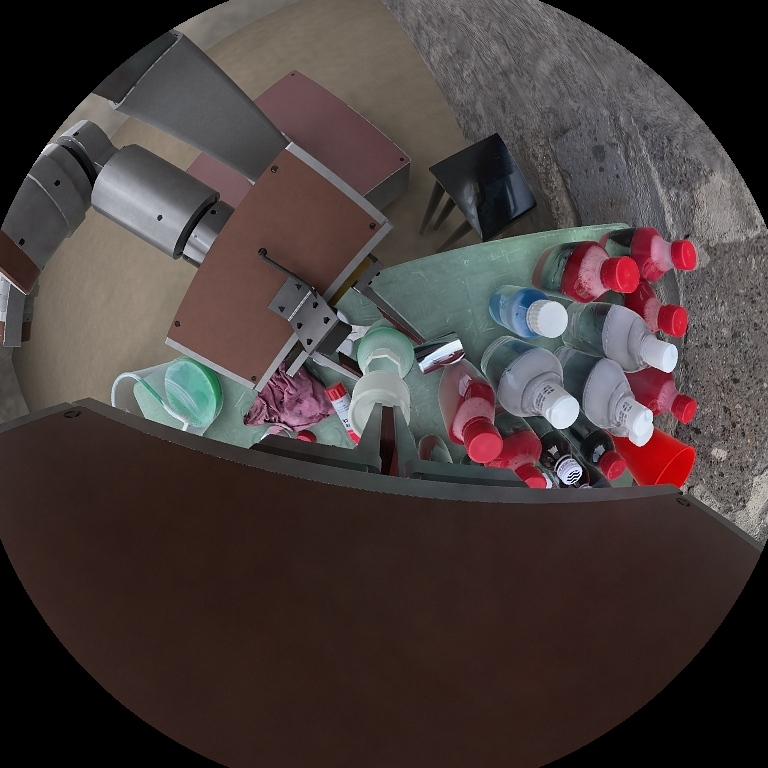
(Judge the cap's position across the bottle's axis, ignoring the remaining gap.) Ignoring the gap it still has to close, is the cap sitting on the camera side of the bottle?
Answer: No
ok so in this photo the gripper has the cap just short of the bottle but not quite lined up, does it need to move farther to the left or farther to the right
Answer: farther to the left
